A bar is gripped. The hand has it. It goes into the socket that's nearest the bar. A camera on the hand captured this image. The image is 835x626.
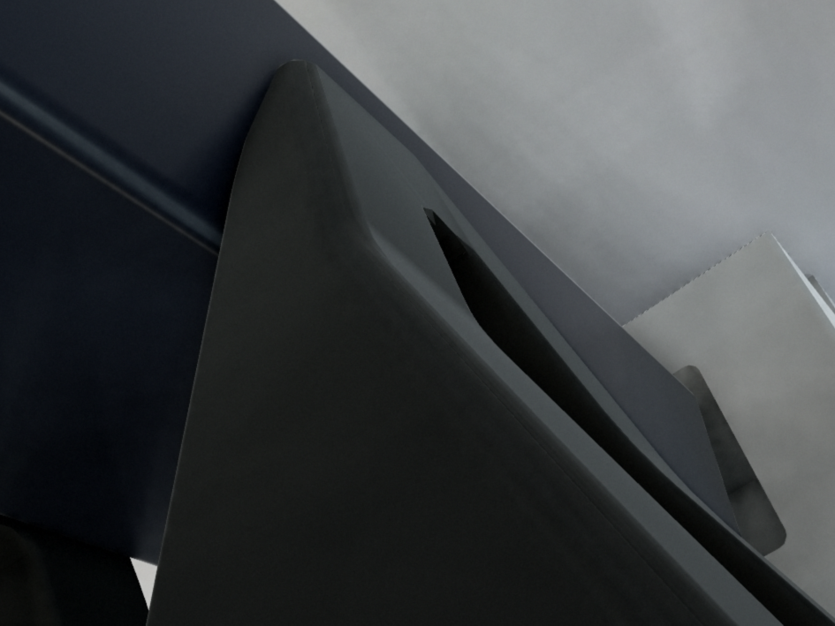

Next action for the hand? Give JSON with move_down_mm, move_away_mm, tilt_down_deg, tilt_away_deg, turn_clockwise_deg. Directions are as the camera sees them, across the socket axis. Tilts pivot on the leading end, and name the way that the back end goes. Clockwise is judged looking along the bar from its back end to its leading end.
{"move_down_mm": -3.9, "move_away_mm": 1.8, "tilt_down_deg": 1, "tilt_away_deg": 2, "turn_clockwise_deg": -9}
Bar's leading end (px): (601, 537)
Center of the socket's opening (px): (622, 513)
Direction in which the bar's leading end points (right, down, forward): [0.55, 0.43, 0.71]
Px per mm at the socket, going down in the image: 7.8
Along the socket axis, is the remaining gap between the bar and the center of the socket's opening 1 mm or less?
No
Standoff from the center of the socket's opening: 4.7 mm
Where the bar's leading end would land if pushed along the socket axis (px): (618, 547)
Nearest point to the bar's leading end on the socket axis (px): (605, 503)
